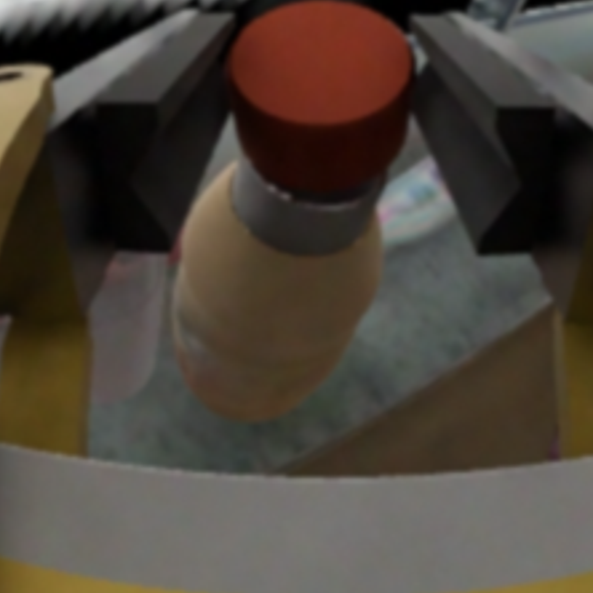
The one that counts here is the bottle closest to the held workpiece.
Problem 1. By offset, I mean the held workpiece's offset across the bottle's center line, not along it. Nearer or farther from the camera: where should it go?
nearer
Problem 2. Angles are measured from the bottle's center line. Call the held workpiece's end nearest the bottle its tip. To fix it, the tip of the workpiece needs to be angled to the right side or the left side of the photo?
It needs to be angled to the left side.
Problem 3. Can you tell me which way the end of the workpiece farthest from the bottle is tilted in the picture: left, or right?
Left
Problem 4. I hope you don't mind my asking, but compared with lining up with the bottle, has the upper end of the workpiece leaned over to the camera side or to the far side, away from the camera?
Camera side
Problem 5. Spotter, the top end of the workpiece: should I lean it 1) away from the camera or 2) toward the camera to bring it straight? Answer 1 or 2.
1
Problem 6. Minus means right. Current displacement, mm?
1.4 mm
